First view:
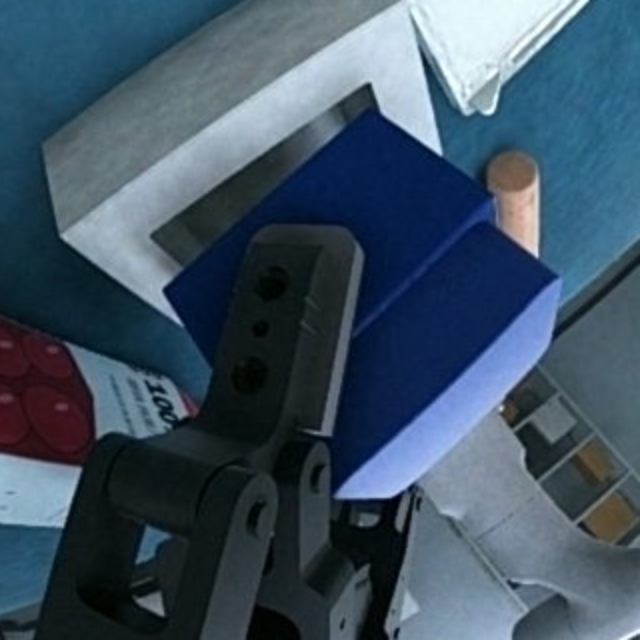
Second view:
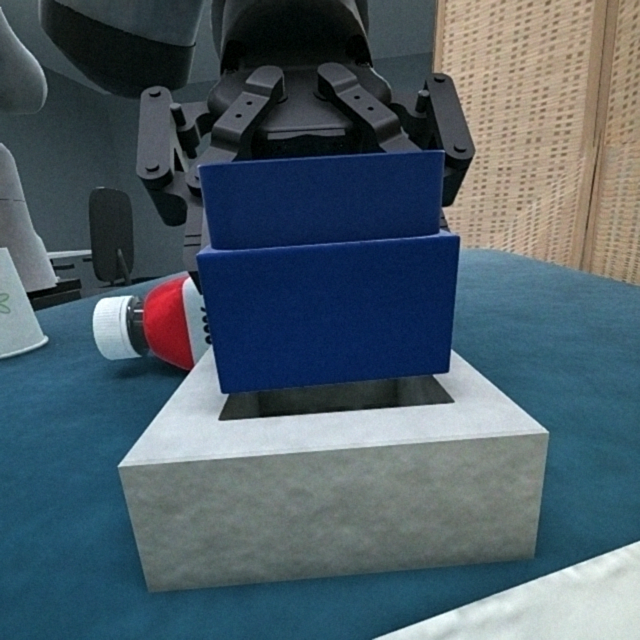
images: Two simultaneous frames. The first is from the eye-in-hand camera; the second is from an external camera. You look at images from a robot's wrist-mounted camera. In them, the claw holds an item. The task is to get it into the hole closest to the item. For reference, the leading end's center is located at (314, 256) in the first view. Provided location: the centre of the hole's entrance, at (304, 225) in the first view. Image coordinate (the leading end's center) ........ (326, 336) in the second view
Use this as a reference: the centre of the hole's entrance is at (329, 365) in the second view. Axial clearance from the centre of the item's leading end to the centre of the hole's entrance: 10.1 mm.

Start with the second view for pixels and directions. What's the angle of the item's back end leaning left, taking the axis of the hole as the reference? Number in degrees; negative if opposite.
0
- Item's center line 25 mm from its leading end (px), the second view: (322, 268)
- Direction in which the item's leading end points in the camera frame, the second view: [0.06, 0.93, 0.37]

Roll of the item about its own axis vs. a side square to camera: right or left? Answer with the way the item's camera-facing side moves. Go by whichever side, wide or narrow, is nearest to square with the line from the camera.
Right

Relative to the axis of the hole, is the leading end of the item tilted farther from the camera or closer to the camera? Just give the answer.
Farther

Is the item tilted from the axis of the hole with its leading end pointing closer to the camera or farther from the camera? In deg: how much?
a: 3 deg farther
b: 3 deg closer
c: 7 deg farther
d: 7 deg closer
c
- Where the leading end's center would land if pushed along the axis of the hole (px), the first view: (296, 232)
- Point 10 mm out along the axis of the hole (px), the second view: (328, 339)
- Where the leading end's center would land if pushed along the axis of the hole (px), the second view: (327, 363)

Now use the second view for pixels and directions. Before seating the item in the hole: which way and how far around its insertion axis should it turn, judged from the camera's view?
clockwise 2°

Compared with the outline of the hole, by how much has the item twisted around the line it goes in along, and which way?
Anticlockwise, 2°.

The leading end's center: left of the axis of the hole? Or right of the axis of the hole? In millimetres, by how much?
0.5 mm left

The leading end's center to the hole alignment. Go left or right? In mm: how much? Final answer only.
0.5 mm right
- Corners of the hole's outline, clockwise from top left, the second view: (251, 343), (396, 332), (456, 403), (216, 421)

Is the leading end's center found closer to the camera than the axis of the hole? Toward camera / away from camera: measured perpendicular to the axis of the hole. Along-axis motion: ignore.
No
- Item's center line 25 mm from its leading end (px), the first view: (374, 318)

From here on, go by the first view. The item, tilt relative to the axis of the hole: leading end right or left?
Left

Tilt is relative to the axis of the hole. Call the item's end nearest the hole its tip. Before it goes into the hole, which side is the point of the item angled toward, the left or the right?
It's angled toward the left.
